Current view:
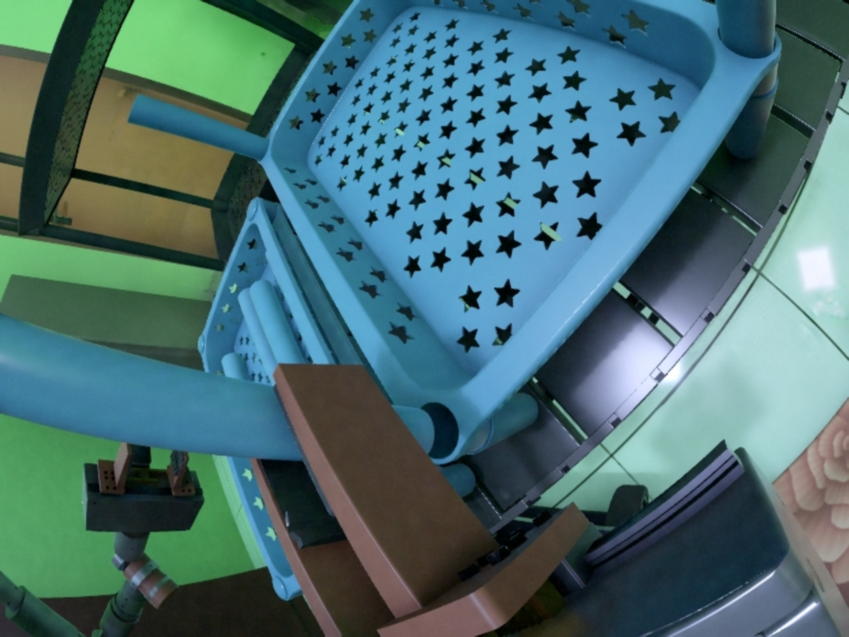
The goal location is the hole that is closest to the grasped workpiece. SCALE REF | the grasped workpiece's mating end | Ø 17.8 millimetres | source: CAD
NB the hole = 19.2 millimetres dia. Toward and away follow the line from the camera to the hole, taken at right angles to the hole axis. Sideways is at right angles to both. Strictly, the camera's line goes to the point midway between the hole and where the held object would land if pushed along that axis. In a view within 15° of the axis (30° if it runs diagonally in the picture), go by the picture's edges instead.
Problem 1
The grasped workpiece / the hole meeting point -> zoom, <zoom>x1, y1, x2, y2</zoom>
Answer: <zoom>260, 290, 540, 570</zoom>
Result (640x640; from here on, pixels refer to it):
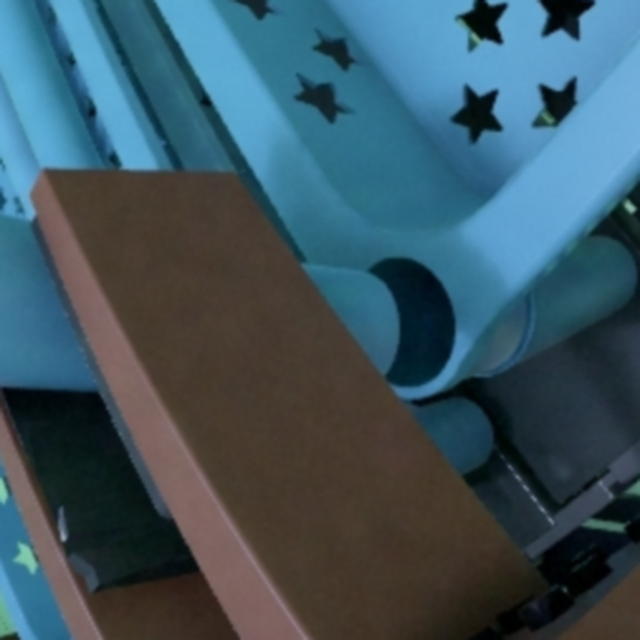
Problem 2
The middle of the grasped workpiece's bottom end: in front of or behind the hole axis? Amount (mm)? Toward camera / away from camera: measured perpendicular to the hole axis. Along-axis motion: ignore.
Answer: 4.0 mm behind
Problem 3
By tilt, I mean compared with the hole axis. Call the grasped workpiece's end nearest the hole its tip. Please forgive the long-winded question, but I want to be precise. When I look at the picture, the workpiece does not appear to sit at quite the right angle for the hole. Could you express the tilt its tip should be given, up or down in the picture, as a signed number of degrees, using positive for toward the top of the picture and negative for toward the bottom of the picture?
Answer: +11°
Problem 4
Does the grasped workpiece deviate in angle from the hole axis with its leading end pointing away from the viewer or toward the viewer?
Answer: Toward
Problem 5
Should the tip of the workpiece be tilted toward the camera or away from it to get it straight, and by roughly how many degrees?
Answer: Away from the camera, 6°
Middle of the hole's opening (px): (399,323)
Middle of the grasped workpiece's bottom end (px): (363,331)
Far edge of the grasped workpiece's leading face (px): (325,339)
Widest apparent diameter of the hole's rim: 131 px
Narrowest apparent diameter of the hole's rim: 102 px
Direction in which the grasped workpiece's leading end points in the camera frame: [0.74, 0.23, 0.63]
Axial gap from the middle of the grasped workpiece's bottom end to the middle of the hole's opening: 3.7 mm
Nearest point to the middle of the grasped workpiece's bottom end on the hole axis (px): (383,326)
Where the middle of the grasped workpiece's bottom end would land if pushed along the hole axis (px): (379,327)
